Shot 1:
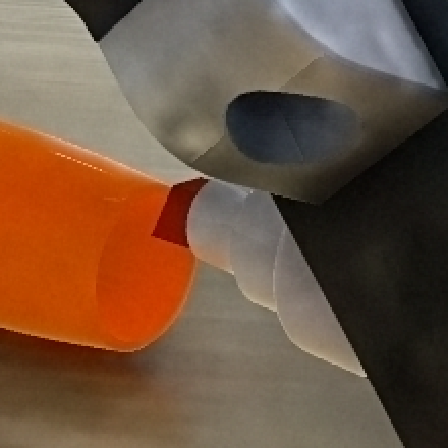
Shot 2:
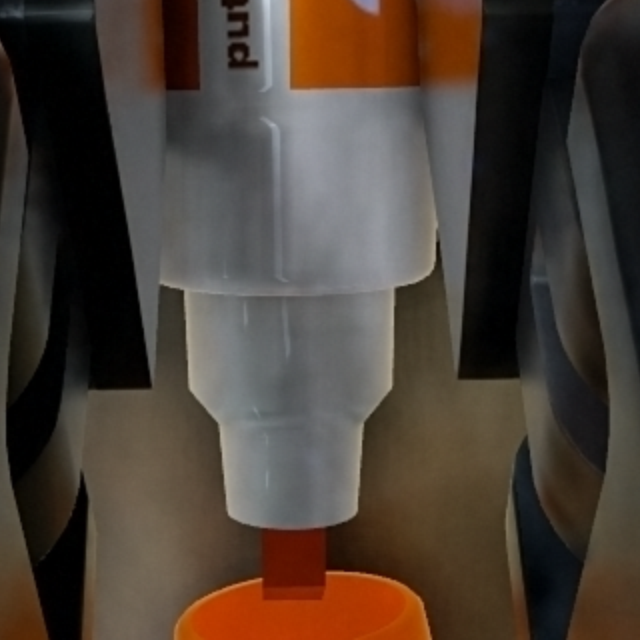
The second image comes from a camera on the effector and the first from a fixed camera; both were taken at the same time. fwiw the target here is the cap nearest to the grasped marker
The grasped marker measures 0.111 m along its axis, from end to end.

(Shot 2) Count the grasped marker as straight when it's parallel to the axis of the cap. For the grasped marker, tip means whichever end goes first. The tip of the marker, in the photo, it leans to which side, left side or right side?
left
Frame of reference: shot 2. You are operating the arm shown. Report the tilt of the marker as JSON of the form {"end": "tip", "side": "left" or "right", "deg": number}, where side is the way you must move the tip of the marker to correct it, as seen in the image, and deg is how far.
{"end": "tip", "side": "right", "deg": 5}
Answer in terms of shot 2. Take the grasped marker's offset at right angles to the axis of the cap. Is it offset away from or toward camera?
Toward
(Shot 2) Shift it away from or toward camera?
Away
